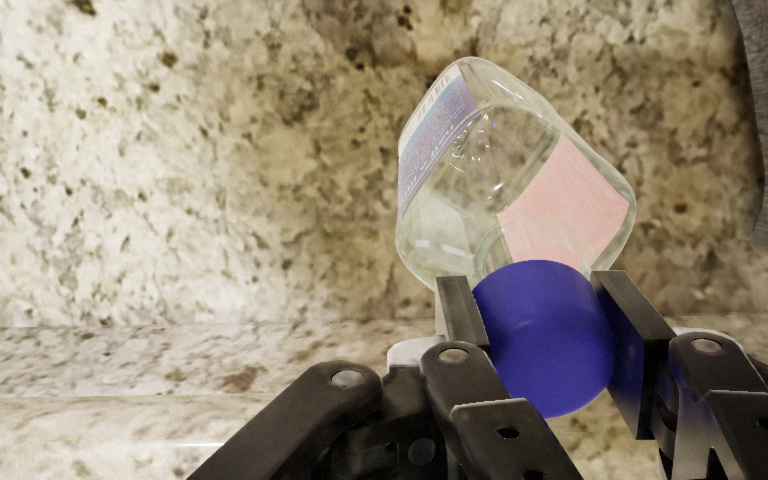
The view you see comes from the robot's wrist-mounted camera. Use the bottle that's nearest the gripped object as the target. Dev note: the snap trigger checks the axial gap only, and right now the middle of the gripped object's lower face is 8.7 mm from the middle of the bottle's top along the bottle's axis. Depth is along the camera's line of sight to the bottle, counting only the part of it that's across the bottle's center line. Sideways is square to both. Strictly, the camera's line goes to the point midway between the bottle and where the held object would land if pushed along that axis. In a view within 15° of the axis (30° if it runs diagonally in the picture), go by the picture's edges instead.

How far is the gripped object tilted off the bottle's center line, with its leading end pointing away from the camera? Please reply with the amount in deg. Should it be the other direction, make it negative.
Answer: -10

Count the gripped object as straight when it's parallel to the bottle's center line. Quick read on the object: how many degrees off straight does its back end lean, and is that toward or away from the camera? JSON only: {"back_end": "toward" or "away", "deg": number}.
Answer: {"back_end": "away", "deg": 10}

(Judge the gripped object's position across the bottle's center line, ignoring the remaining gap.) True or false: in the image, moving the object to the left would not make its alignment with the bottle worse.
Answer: False
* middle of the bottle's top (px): (542, 294)
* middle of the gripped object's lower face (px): (529, 315)
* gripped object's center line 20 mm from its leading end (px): (547, 375)
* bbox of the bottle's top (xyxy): [489, 244, 596, 341]
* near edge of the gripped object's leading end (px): (508, 263)
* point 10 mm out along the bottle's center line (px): (550, 313)
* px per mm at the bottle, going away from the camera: 3.7
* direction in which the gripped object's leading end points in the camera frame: [-0.02, -0.52, 0.85]
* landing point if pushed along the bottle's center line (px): (523, 299)
